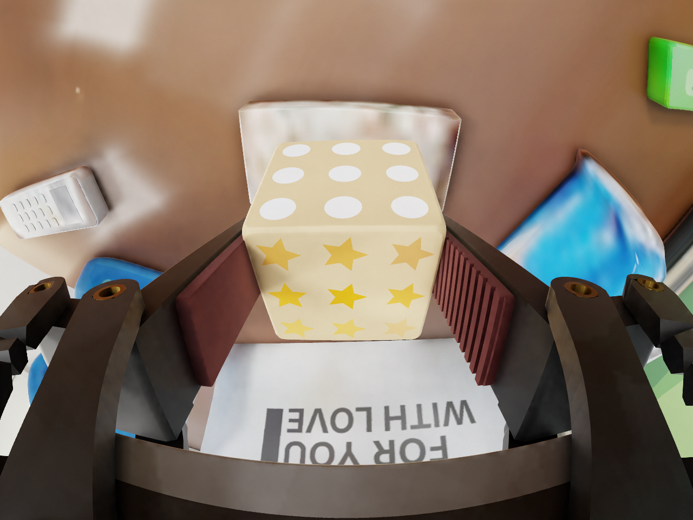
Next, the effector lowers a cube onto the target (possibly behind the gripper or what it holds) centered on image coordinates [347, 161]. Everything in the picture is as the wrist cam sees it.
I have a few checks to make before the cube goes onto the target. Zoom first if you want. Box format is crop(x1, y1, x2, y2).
crop(140, 50, 510, 420)
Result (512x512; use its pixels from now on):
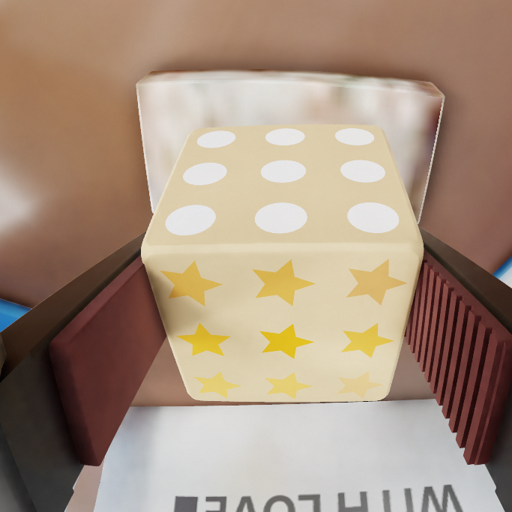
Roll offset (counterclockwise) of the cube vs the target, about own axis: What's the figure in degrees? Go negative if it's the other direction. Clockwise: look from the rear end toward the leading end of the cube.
3
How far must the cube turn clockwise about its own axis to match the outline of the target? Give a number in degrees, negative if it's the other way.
3
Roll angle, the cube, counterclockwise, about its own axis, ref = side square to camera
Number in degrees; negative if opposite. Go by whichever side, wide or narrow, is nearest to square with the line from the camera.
3
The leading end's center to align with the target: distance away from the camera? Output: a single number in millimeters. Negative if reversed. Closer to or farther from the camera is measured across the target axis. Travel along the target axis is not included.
-0.4
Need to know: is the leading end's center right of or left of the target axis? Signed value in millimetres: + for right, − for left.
1.2
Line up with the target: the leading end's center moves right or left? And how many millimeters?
left, 1.2 mm
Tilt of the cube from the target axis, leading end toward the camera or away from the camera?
toward
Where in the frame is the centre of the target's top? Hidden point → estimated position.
x=287, y=154
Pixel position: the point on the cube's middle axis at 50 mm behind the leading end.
x=285, y=321
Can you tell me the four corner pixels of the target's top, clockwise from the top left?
x=134, y=82, x=446, y=94, x=419, y=226, x=151, y=215
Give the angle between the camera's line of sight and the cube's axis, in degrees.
34°
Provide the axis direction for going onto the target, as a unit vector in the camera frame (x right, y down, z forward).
[0.03, -0.65, 0.76]
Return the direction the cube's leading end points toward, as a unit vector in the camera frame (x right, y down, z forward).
[0.02, -0.71, 0.71]
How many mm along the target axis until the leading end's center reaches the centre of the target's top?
38.1 mm
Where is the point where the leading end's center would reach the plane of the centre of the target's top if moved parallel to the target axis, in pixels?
x=290, y=155
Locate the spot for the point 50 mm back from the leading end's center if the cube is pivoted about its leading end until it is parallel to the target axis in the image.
x=283, y=310
